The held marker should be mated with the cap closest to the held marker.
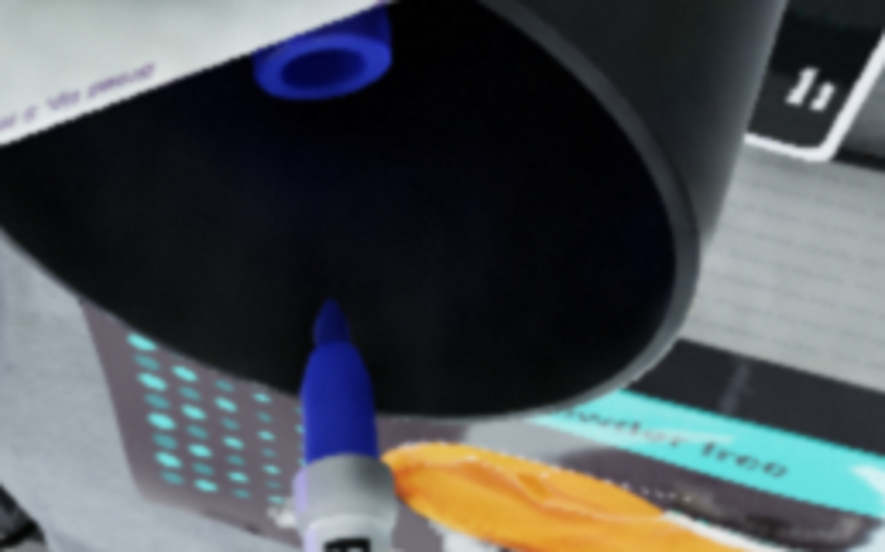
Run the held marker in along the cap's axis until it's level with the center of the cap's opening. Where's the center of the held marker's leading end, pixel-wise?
x=309, y=72
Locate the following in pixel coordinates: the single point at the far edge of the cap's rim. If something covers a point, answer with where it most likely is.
x=324, y=88
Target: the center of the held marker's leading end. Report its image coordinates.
x=330, y=303
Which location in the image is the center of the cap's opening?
x=323, y=69
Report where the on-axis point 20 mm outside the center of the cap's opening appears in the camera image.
x=338, y=247
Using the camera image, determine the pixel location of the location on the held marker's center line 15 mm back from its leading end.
x=338, y=418
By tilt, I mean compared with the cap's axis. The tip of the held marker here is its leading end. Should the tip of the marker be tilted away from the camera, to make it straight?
No
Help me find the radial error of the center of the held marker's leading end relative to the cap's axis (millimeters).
1.5 mm
